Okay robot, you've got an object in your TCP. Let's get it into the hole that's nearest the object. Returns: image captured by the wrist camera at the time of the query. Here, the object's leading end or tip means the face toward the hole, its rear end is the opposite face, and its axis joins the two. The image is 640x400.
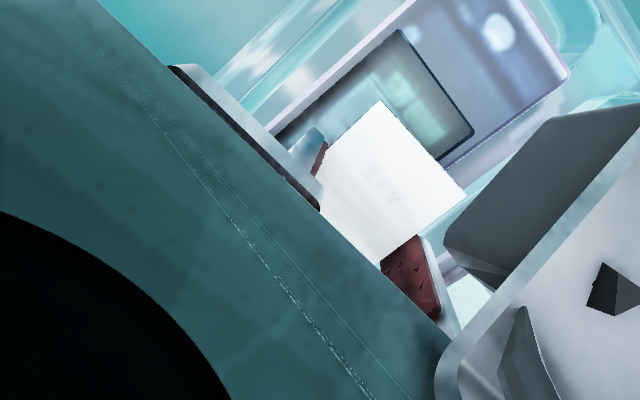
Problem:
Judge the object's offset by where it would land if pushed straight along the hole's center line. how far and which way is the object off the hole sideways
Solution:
3 mm left
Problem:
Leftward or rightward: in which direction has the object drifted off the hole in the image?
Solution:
Leftward
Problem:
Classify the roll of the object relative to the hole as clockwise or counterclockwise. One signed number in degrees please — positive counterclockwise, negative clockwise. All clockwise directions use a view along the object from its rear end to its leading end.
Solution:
4
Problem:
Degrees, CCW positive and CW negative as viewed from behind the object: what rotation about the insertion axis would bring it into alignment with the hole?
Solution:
-4°
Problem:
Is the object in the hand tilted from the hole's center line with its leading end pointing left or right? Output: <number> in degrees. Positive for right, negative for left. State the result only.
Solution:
2
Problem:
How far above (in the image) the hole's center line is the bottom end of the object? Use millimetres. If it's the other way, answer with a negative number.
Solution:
-21
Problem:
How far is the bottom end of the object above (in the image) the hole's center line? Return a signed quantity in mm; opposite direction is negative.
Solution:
-21
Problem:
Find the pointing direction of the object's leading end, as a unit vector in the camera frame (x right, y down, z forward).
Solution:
[0.12, -0.37, 0.92]
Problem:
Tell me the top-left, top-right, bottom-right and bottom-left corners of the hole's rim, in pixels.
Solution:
x=243, y=161, x=399, y=25, x=478, y=133, x=321, y=249
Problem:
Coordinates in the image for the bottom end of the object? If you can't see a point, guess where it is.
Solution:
x=346, y=210
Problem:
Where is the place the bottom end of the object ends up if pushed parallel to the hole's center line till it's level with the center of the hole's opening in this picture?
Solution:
x=347, y=205
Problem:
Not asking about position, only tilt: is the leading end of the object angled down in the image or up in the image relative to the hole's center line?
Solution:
Up
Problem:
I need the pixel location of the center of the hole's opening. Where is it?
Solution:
x=356, y=148
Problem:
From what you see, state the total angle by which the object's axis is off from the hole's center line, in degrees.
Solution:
6
